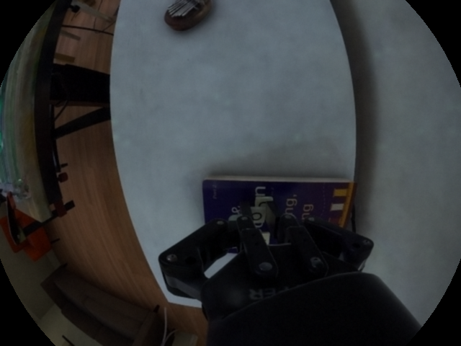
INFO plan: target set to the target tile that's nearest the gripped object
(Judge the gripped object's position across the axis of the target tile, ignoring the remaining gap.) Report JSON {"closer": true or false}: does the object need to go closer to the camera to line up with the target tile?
{"closer": true}
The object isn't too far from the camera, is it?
Yes, it is.
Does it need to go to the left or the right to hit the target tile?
right
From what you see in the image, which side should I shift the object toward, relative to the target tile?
The right
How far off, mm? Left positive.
10 mm
